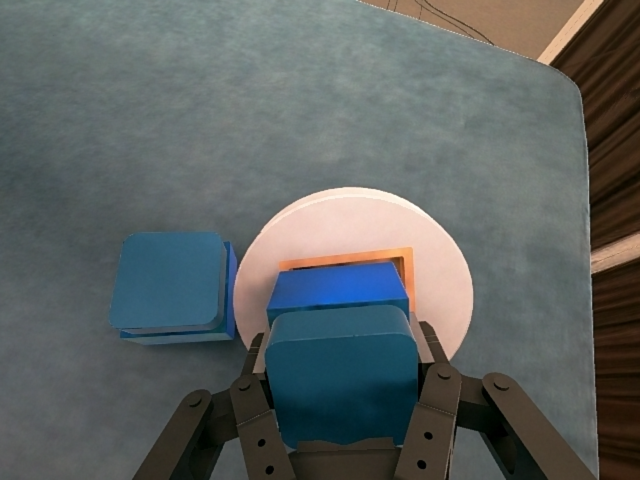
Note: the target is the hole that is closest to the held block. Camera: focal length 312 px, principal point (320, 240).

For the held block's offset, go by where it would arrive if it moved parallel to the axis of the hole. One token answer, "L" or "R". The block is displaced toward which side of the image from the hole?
L
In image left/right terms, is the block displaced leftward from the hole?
Yes
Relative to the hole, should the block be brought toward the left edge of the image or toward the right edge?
It should be brought toward the right edge.
